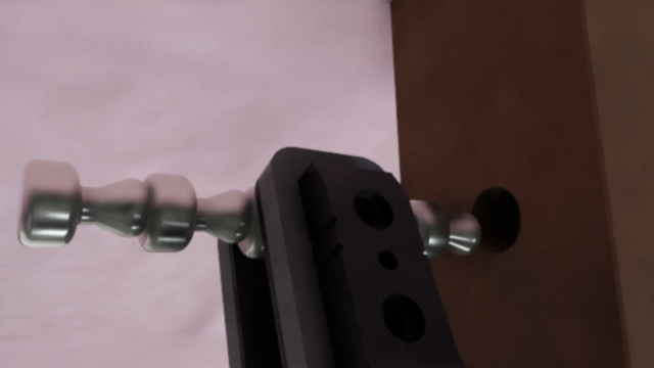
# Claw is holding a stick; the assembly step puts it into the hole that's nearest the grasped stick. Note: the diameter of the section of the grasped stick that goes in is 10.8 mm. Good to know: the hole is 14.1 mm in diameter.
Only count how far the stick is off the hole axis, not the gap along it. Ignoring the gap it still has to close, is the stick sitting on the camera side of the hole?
No
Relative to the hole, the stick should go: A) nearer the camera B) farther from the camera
A
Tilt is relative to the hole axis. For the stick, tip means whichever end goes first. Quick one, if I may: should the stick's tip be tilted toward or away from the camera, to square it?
Toward
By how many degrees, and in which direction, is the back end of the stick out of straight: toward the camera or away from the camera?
2°, toward the camera
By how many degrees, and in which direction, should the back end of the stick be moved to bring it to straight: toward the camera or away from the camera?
2°, away from the camera
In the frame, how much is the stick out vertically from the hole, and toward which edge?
3.0 mm, toward the bottom edge
